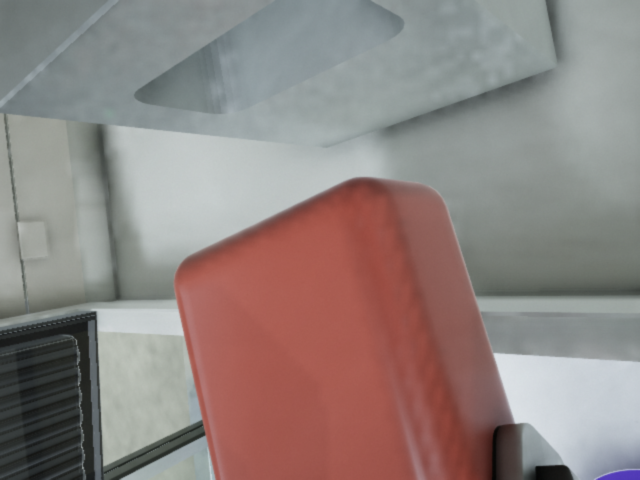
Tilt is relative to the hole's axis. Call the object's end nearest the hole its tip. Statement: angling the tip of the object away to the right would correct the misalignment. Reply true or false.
true

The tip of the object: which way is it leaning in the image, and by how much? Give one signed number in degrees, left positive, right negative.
5°

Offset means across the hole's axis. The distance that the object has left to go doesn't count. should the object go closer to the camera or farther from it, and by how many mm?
farther from the camera, 2 mm

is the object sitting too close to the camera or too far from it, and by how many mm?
too close to the camera, 2 mm

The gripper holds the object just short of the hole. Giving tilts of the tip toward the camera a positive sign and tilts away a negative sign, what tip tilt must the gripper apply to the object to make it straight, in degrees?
+7°

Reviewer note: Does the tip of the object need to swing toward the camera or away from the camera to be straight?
The tip needs to swing 7° toward the camera.

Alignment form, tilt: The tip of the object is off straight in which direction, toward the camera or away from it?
The tip is off straight by 7° away from the camera.

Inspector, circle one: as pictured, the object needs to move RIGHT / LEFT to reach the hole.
Left

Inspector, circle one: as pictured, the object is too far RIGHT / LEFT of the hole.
Right
